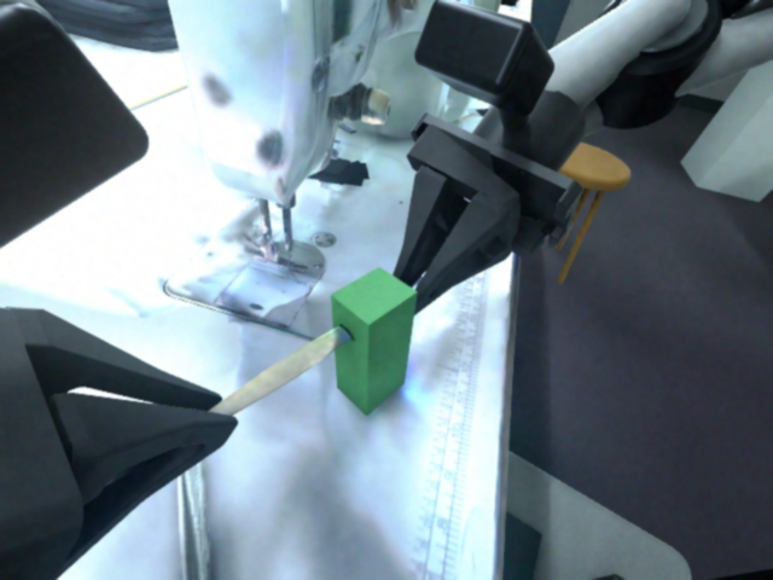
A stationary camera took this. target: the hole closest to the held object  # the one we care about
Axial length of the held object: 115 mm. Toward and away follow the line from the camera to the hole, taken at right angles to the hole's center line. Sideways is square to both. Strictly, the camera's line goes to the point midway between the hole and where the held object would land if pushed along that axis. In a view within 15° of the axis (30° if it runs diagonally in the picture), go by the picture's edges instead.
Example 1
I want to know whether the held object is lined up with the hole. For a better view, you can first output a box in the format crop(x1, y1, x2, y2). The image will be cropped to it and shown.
crop(270, 280, 400, 410)
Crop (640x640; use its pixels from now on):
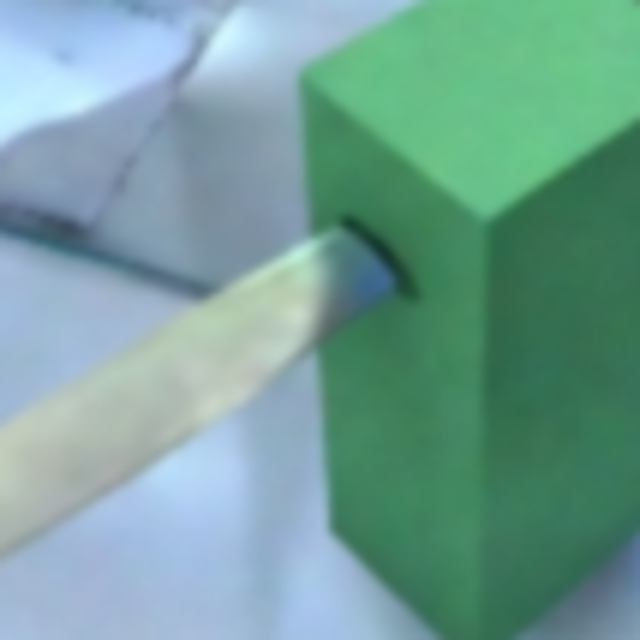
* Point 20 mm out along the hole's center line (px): (232, 357)
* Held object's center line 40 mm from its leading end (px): (40, 468)
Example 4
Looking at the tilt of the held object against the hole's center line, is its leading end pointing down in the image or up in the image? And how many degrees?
0 deg
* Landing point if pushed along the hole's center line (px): (385, 244)
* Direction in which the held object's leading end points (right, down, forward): [0.71, -0.44, 0.55]
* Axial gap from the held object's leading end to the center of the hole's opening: 2.7 mm
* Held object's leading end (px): (366, 256)
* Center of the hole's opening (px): (380, 259)
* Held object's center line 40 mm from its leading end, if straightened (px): (42, 470)
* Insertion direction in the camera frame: [0.70, -0.44, 0.56]
